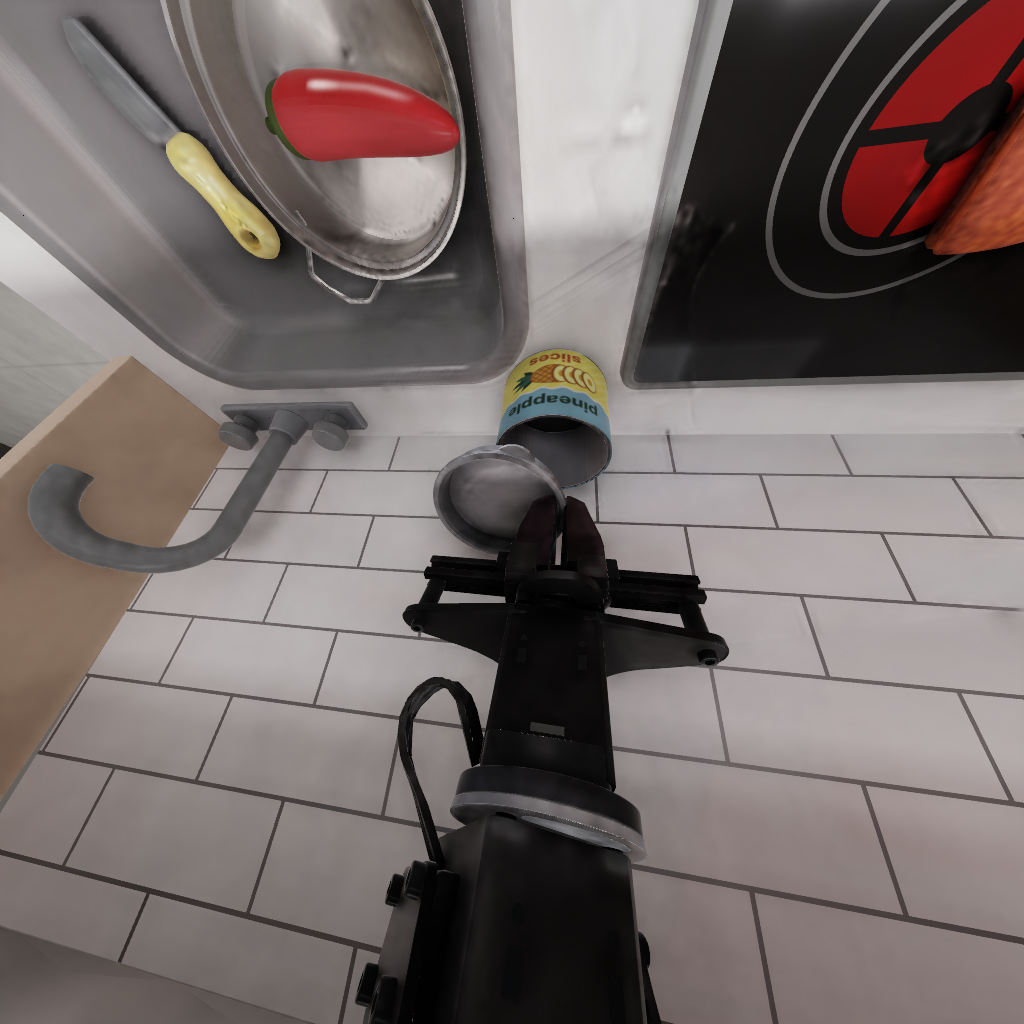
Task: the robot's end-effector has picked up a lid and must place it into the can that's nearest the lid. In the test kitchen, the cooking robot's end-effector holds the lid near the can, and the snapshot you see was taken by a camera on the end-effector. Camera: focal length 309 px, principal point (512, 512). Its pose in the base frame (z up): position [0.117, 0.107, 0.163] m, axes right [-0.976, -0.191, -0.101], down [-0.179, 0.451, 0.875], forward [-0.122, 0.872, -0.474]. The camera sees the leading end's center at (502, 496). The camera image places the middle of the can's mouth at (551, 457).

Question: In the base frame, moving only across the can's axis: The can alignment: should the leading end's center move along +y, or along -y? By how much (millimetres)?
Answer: 2 mm -y

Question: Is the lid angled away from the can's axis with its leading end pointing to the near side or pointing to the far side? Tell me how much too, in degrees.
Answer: 18.9° to the far side

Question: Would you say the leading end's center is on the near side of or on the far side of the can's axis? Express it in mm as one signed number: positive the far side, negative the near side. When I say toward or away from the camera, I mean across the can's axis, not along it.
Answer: -3

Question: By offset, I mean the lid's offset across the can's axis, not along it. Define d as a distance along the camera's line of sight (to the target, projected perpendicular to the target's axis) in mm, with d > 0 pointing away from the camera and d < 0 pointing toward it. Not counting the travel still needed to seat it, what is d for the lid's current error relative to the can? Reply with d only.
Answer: -3

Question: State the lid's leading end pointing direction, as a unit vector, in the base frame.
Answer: [-0.14, 0.30, -0.94]

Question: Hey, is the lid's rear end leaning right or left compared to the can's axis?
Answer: left

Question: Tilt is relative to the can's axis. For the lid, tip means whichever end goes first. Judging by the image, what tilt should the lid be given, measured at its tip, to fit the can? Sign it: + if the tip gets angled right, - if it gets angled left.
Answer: -4.6°
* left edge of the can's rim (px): (497, 453)
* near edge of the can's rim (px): (559, 417)
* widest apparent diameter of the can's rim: 110 px
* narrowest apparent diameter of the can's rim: 70 px
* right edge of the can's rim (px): (606, 462)
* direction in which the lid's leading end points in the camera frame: [0.17, -0.66, 0.73]
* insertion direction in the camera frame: [0.10, -0.87, 0.47]
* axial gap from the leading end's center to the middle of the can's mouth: 29 mm
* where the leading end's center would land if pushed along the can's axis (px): (508, 451)
